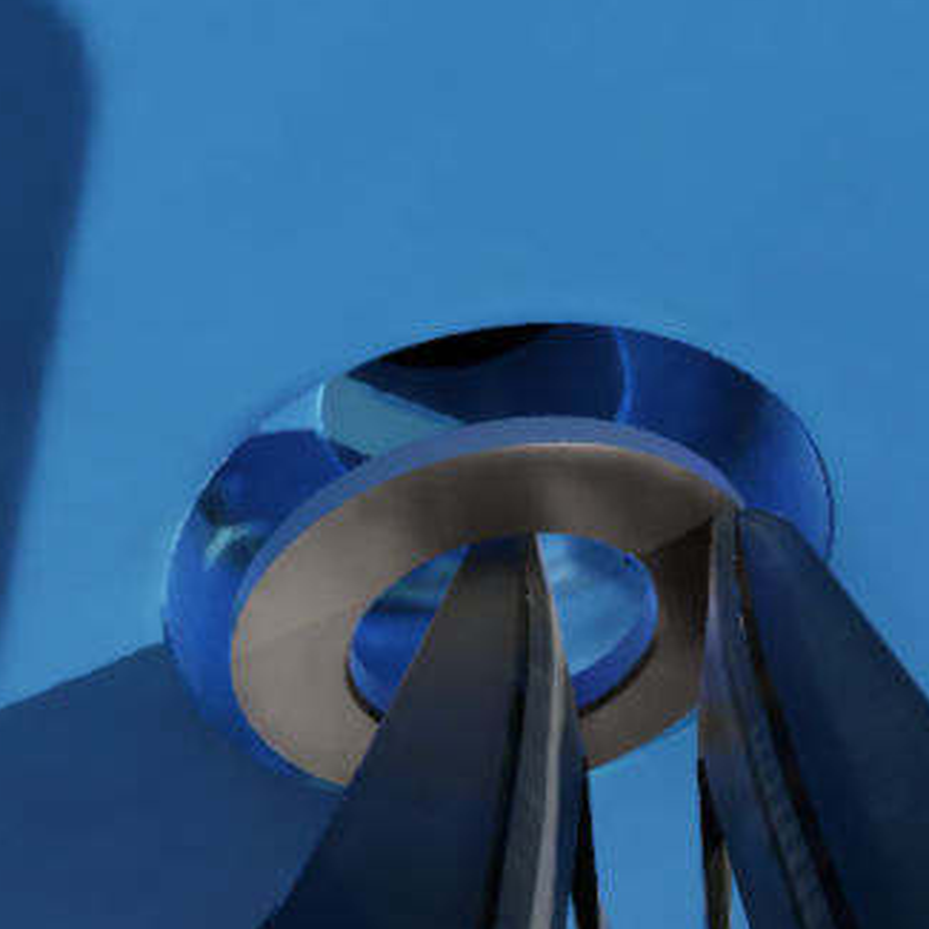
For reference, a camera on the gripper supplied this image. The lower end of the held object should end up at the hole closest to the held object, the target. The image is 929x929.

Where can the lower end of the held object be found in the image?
(499, 601)
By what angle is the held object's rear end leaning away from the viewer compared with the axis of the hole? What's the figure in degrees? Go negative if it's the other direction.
3
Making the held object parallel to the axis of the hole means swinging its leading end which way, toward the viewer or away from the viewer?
Away
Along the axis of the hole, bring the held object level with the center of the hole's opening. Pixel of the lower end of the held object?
(489, 543)
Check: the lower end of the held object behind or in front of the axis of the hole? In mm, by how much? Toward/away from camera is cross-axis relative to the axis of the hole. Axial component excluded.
3.7 mm in front
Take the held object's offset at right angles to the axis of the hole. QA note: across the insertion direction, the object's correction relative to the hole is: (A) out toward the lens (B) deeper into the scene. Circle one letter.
B
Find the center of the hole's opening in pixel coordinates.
(510, 583)
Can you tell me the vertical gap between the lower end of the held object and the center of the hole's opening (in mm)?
4.2
